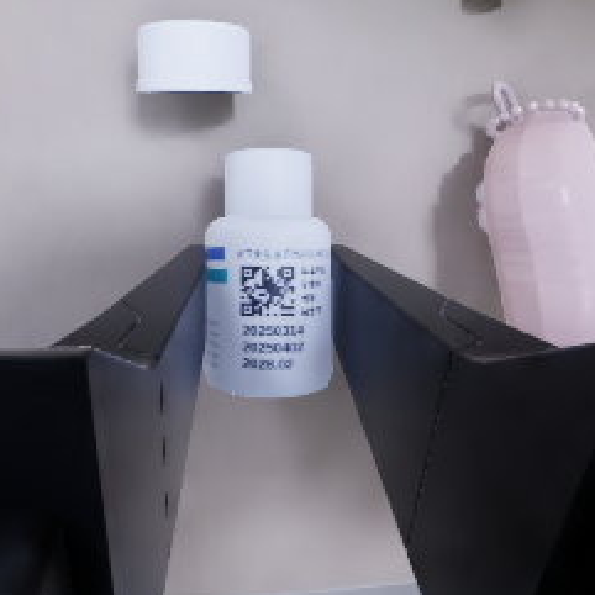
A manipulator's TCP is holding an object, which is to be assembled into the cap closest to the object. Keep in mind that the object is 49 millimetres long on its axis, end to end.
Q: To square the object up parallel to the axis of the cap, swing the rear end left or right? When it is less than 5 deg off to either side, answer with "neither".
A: neither
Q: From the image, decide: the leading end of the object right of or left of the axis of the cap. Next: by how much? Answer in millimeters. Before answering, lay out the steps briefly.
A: Leading end at (268, 157), cap at (195, 92)
Gap along the axis ≈ 13.9 mm
Pushed straight in, it lands at (269, 92)
Its miss has a component of 74.0 px right
Scale that way ≈ 4.61 px/mm
Offset = 74.0 / 4.61 = 16.1 mm
Answer: right, 16.1 mm
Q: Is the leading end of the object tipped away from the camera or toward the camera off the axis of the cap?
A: away
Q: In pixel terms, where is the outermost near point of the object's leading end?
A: (271, 148)
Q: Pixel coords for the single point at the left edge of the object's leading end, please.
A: (225, 157)
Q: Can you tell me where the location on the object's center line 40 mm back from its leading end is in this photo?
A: (268, 341)
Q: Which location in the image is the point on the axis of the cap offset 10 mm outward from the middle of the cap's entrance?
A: (195, 138)
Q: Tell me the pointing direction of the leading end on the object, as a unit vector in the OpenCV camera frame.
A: [0.00, -1.00, 0.09]
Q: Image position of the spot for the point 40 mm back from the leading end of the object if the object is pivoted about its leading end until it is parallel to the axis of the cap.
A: (265, 325)
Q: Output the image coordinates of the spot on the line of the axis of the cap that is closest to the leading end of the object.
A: (196, 155)
